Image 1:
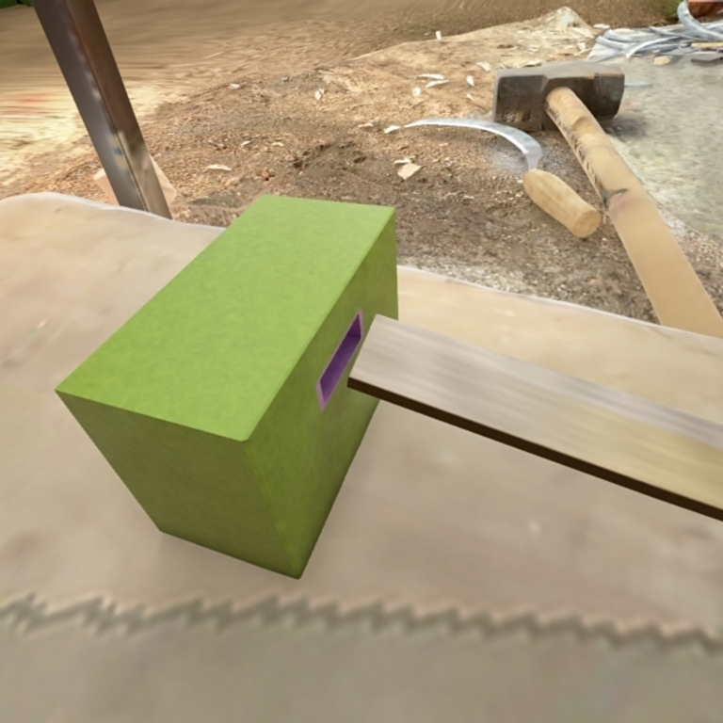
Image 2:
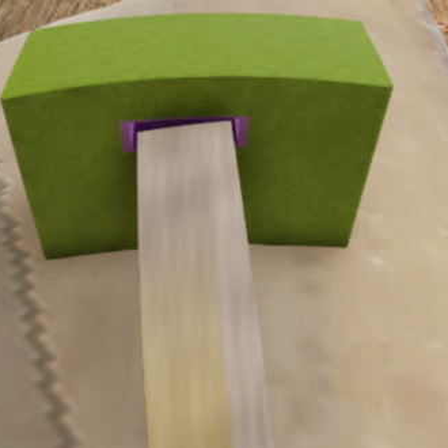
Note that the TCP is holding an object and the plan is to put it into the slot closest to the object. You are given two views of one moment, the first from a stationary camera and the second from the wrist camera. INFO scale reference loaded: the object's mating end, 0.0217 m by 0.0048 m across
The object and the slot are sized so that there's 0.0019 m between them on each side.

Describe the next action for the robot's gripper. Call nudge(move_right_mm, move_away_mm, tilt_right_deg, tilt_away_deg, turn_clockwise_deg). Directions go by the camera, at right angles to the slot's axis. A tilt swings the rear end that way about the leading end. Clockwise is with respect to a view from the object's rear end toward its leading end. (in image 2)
nudge(-0.1, 4.1, -2, -13, 5)
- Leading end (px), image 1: [361, 348]
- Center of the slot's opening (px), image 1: [342, 357]
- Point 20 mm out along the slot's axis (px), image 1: [419, 372]
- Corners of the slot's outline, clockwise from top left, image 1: [358, 313], [361, 337], [324, 405], [319, 380]
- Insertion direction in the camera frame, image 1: [-0.94, -0.19, 0.30]
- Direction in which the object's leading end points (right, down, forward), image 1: [-0.94, -0.32, 0.10]
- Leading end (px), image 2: [184, 131]
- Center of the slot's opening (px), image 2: [184, 133]
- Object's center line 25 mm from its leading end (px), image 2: [190, 208]
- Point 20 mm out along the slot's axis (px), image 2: [184, 177]
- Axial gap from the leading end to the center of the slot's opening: 6 mm
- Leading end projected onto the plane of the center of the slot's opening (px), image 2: [184, 120]
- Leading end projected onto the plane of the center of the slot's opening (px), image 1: [340, 344]

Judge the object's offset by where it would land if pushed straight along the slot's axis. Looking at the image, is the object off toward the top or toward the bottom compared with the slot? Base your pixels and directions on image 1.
It's off toward the top of the image.

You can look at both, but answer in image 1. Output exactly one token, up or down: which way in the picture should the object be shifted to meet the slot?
down
